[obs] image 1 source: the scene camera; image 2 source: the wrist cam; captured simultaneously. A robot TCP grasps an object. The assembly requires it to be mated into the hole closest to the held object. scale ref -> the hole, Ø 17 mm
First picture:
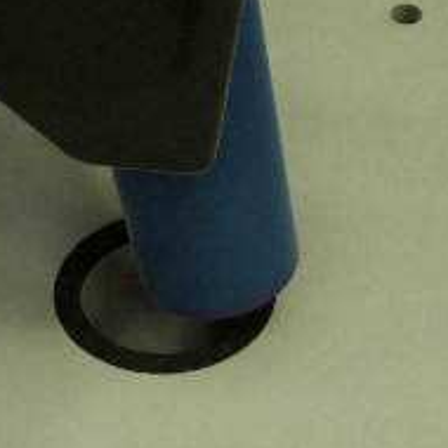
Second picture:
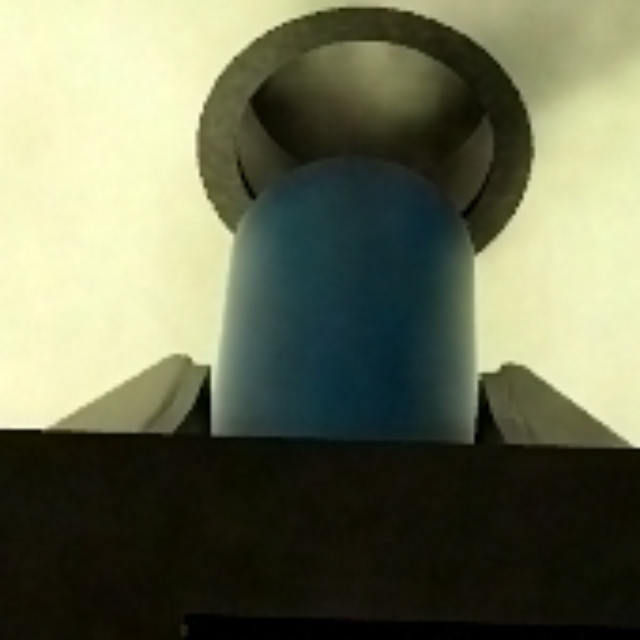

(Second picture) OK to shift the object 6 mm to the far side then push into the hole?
No. That move goes the wrong way. Tilt the object's back end 8° to the far side, pivoting on its leading end. Move the object 6 mm to the near side. Then slide it straight in.
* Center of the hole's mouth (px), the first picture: (165, 289)
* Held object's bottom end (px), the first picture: (219, 263)
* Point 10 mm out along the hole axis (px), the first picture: (161, 218)
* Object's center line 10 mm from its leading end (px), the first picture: (203, 189)
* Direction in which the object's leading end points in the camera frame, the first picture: [0.10, 0.63, 0.77]
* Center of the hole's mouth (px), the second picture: (365, 151)
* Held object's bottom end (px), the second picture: (352, 263)
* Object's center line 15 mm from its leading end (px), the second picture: (344, 405)
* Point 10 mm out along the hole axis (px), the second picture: (358, 253)
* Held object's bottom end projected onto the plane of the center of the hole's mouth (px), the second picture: (355, 220)
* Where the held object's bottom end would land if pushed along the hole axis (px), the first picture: (220, 292)
